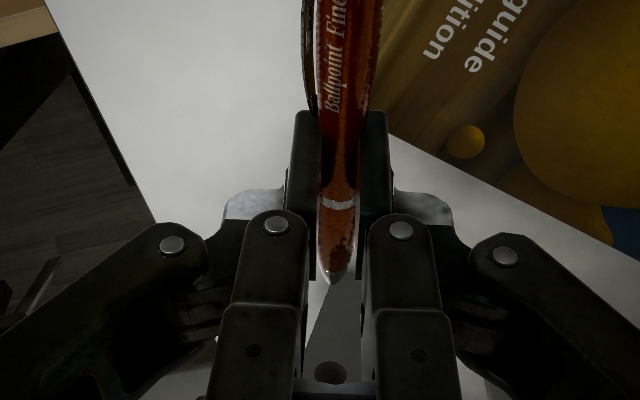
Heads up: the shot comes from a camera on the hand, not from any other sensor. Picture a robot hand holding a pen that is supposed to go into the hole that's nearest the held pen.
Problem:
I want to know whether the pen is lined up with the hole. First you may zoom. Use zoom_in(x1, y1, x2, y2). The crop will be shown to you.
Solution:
zoom_in(190, 100, 490, 400)
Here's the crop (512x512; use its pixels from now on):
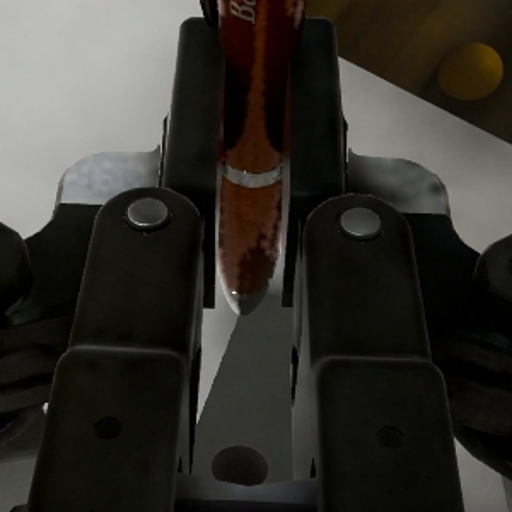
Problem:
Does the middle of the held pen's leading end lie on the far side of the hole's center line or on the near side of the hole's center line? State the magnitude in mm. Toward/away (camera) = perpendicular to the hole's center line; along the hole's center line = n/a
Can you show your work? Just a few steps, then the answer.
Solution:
Leading end at (243, 307), hole at (239, 467)
Gap along the axis ≈ 35.1 mm
Pushed straight in, it lands at (233, 432)
Its miss has a component of 35.1 px to the far side
Scale that way ≈ 3.64 px/mm
Offset = 35.1 / 3.64 = 9.6 mm
Answer: far side, 9.6 mm
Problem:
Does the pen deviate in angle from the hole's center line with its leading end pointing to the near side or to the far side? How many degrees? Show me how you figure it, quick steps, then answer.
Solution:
If it were straight, the pen would be seen about 49° from end-on
It's seen about 27° from end-on
Its rear end leans 49 - 27 = 22° to the near side, so its leading end points to the far side
Answer: far side, 22 degrees
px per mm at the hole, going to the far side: 3.8
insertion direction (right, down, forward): [-0.05, 0.83, 0.56]
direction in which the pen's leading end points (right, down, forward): [-0.02, 0.55, 0.83]
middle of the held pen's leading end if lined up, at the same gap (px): (250, 342)
